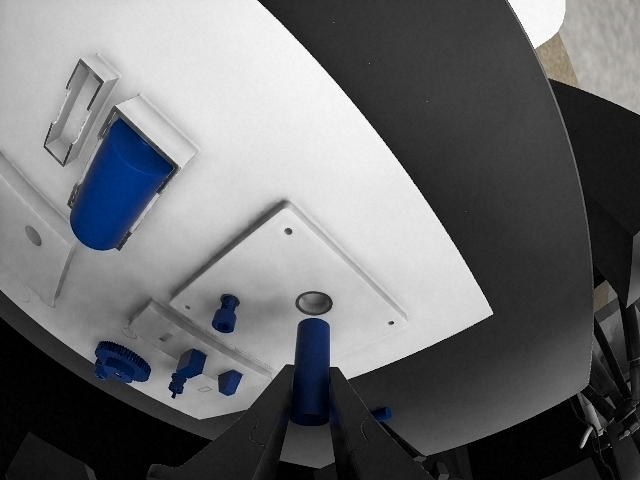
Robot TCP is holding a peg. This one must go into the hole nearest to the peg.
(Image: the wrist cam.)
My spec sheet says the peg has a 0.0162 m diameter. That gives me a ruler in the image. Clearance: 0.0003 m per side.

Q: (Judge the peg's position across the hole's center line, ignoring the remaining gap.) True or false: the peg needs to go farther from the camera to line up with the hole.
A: True
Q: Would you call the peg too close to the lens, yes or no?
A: Yes
